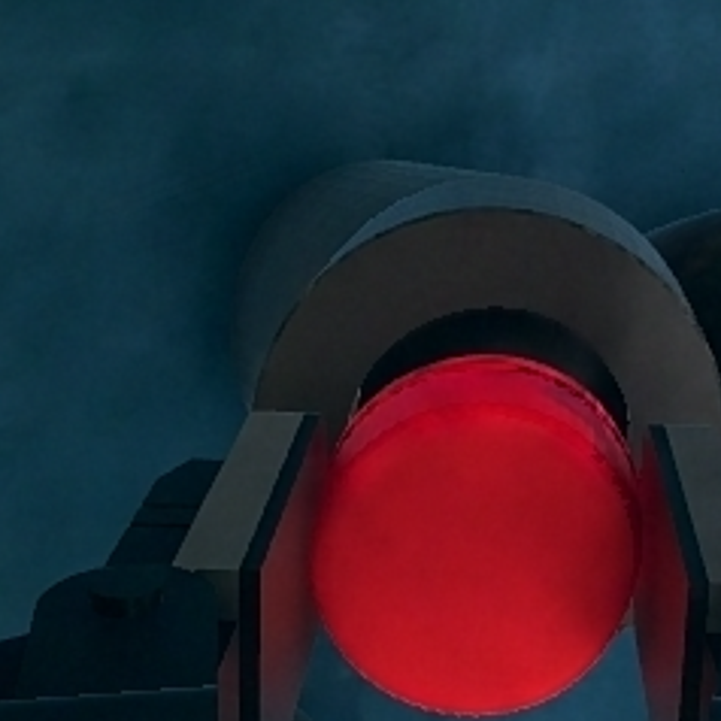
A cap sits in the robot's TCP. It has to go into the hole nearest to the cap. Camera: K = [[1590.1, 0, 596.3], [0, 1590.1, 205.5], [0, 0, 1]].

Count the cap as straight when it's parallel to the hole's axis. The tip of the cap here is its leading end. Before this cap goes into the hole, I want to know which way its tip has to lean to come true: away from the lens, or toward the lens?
Away from the lens

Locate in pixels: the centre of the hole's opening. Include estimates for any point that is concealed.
x=490, y=445

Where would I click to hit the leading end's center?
x=482, y=505

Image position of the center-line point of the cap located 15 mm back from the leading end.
x=481, y=562

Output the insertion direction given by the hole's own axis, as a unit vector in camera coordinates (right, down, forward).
[-0.03, -0.12, 0.99]

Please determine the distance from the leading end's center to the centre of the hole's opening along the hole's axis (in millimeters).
21.3 mm

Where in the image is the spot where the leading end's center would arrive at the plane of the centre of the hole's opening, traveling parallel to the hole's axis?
x=489, y=447
